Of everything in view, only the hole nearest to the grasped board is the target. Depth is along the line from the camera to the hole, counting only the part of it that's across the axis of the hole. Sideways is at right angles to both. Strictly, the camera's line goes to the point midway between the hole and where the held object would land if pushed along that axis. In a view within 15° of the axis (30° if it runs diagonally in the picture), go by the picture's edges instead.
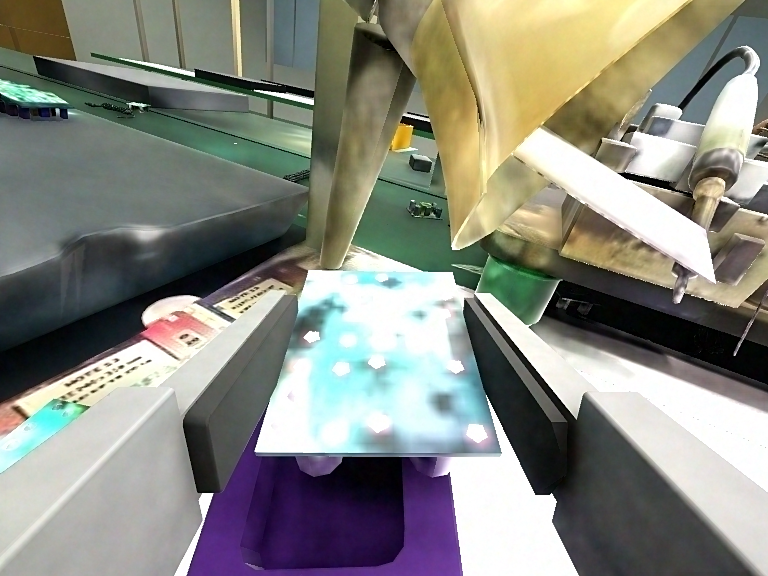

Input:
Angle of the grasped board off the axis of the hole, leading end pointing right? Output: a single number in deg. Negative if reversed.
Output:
-10

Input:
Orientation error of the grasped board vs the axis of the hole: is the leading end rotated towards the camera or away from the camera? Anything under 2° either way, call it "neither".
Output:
neither

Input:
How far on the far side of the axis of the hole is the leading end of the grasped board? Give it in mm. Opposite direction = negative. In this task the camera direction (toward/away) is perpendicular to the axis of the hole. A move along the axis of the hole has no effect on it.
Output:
5

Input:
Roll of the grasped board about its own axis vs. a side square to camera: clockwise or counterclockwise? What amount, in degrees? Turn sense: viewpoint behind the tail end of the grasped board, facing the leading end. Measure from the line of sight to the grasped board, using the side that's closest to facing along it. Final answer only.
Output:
clockwise, 1°

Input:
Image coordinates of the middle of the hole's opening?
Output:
(331, 443)

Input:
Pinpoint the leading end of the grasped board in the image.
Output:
(378, 381)

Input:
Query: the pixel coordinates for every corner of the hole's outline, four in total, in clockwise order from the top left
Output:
(285, 365), (398, 357), (406, 568), (233, 570)

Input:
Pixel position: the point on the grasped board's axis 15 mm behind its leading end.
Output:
(378, 343)

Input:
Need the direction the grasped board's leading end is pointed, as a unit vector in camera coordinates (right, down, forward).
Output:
[-0.02, 0.78, 0.63]

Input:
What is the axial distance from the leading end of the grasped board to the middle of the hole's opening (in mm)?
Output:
8 mm

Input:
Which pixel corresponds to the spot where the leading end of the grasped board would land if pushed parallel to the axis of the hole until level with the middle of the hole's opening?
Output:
(382, 396)
